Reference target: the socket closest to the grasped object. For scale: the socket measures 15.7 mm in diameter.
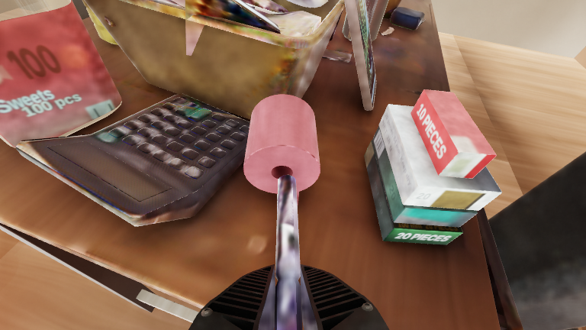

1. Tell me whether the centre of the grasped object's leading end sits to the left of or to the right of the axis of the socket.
Right
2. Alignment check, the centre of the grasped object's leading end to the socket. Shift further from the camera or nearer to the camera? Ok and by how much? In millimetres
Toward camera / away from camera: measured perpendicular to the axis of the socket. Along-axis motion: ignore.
Nearer, 3.9 mm
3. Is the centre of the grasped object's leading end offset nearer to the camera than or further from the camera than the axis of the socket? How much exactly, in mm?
Further, 3.9 mm
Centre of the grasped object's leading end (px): [287, 178]
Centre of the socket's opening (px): [282, 172]
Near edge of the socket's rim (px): [282, 165]
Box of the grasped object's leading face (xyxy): [279, 173, 294, 182]
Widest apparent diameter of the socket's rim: 22 px
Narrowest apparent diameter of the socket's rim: 14 px
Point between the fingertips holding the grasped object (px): [288, 290]
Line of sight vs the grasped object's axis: 51°
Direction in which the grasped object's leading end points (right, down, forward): [-0.02, -0.75, 0.66]
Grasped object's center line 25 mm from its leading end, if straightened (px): [286, 208]
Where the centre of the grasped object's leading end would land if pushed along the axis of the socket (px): [287, 176]
